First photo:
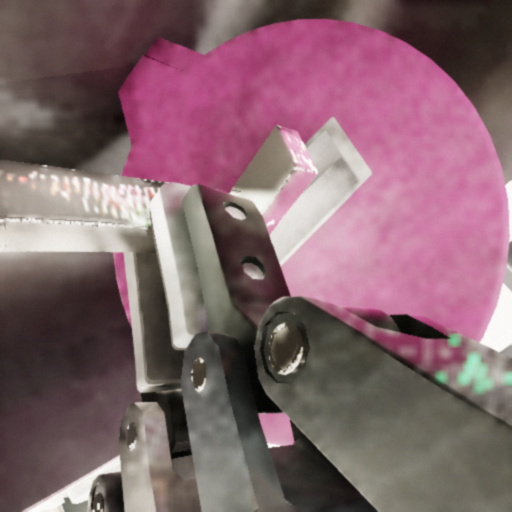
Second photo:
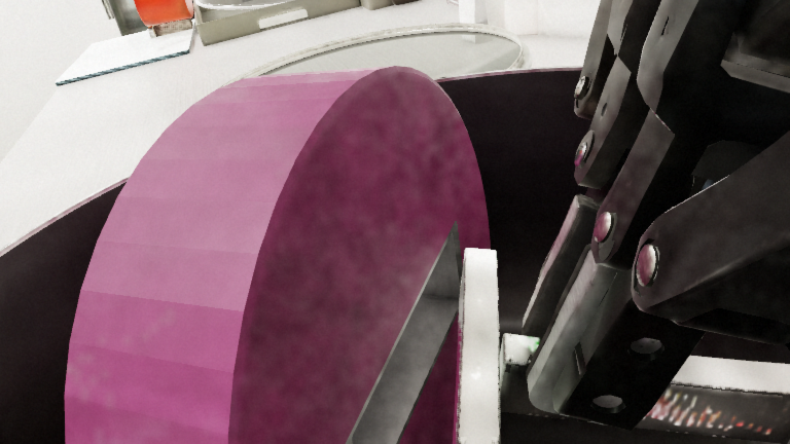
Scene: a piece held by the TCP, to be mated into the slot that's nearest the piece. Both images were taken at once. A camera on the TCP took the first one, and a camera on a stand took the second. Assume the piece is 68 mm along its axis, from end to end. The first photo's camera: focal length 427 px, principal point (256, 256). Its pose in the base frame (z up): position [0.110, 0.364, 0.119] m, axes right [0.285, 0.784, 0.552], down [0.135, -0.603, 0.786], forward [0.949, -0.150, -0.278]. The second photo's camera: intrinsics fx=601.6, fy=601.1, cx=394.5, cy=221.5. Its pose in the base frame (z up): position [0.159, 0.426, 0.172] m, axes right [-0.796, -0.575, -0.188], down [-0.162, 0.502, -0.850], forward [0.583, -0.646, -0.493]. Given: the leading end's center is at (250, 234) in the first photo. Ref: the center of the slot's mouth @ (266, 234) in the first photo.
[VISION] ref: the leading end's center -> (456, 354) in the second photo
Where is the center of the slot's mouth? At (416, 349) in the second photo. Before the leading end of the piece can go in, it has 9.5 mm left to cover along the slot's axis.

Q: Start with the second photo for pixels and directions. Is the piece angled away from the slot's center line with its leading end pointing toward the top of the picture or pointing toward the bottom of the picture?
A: Down
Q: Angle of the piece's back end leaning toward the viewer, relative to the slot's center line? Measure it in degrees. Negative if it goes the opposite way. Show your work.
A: If it were straight, the piece would be seen about 72° from end-on
It's seen about 93° from end-on
Its back end leans 93 - 72 = 21° away from the viewer, so its leading end points toward the viewer
Final answer: -21
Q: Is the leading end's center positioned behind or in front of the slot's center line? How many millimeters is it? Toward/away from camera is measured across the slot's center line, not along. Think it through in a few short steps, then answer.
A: The second photo: leading end at (456, 354), slot at (416, 349)
The first photo: leading end at (250, 234), slot at (266, 234)
Let g be the gap along the axis, d the offset away from the second photo's camera, and s the offset downward in the second photo
s ≈ -0.2 mm
In the second photo it looks 8.9 mm out along the axis: 0.93 g + 0.37 d = 8.9
In the first photo it looks 4.4 mm out along the axis: 0.44 g + 0.9 d - 0.02 s = 4.4
Solving: g = 9.5 mm, d = 0.3 mm
Final answer: Behind, 0.3 mm
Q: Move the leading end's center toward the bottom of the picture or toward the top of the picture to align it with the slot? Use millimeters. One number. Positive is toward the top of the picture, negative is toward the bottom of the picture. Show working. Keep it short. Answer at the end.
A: Leading end at (456, 354), slot at (416, 349)
Gap along the axis ≈ 9.5 mm
Pushed straight in, it lands at (416, 348)
Its miss has a component of 1.1 px toward the top of the picture
Scale that way ≈ 4.58 px/mm
Offset = 1.1 / 4.58 = 0.2 mm
Final answer: -0.2
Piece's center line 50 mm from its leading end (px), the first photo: (57, 224)
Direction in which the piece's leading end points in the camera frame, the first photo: [0.74, 0.00, 0.67]
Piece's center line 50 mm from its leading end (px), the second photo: (695, 379)
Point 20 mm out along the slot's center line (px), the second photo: (504, 362)
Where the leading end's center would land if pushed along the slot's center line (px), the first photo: (265, 235)
